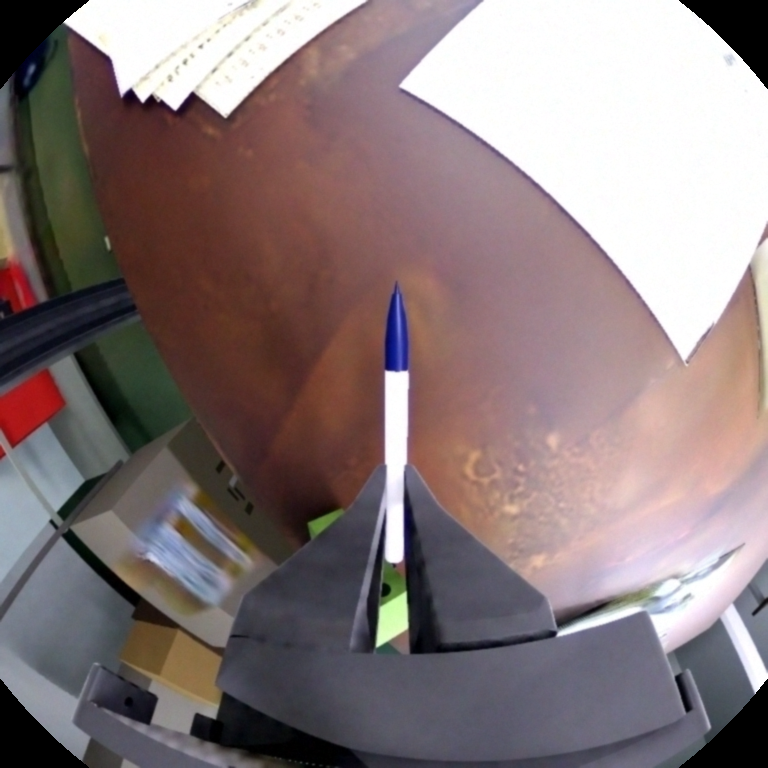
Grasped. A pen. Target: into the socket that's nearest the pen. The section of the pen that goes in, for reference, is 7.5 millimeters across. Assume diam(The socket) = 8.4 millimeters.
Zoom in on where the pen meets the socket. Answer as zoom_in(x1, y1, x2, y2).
zoom_in(320, 500, 460, 640)
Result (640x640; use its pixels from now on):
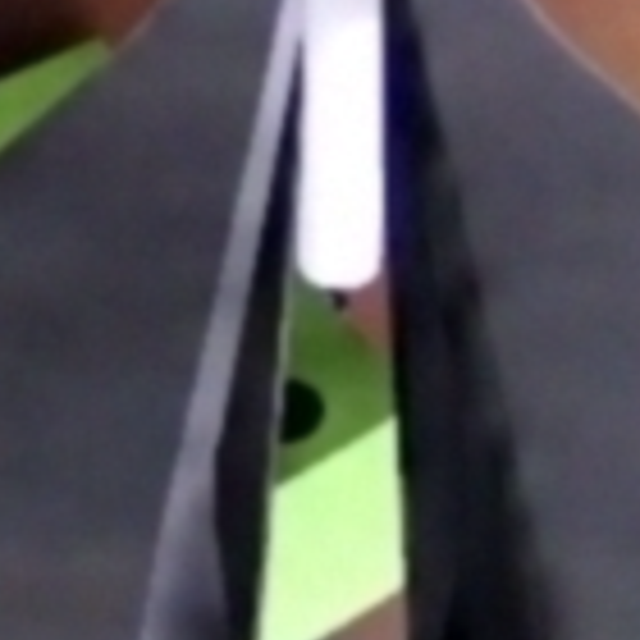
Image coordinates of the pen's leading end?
[338, 260]
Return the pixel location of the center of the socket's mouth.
[284, 410]
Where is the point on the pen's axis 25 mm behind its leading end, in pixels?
[342, 48]
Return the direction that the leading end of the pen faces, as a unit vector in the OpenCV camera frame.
[0.00, 0.97, 0.25]
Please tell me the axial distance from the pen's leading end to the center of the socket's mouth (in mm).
29.2 mm
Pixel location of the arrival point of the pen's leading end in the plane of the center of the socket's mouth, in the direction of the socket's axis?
[334, 412]
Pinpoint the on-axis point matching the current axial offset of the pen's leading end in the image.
[280, 258]
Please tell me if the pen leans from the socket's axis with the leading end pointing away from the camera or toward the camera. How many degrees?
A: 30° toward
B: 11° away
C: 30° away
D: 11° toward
D
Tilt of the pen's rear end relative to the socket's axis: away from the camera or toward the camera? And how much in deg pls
away, 11°
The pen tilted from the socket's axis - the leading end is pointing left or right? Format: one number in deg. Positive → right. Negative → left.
0
